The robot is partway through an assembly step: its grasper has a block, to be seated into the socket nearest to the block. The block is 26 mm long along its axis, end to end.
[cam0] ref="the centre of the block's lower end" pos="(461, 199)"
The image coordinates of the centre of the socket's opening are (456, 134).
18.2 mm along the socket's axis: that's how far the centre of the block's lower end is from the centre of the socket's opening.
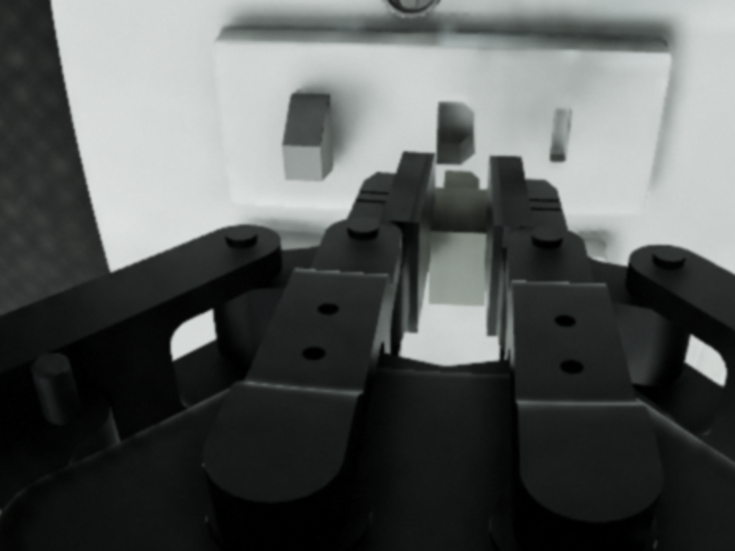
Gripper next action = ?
Swing the block's tail end 3 degrees to the right, pivoting on its leading end. Move the block 0.7 mm to the left and 7.9 mm nearer to the camera. Then slide it straight in.
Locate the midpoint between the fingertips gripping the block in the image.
(459, 210)
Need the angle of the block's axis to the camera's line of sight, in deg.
36 degrees
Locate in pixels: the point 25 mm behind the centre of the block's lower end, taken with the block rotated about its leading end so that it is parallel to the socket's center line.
(464, 264)
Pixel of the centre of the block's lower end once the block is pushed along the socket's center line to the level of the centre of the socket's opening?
(460, 160)
